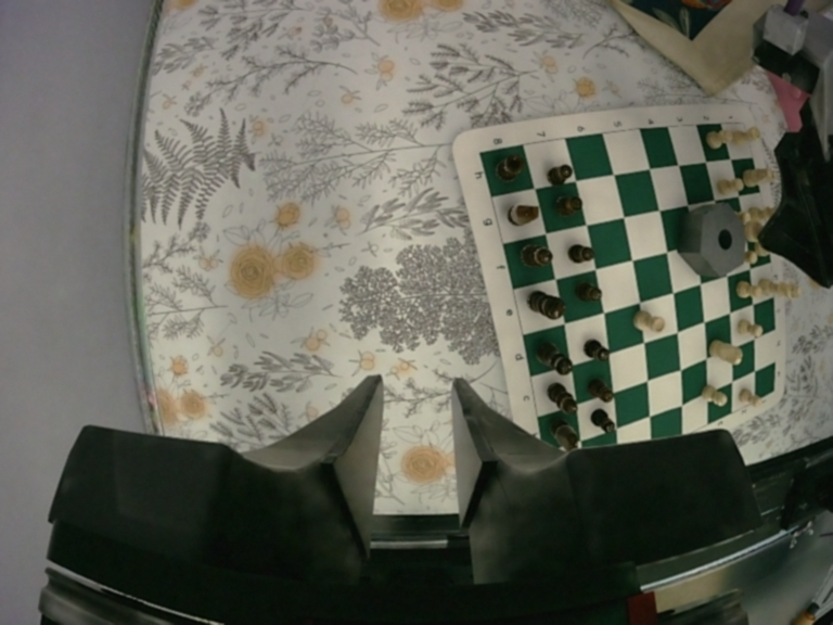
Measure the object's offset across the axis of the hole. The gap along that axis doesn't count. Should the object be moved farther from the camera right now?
No
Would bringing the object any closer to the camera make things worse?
No
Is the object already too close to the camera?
No
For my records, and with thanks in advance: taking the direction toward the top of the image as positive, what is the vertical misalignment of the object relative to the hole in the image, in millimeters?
+6.7 mm
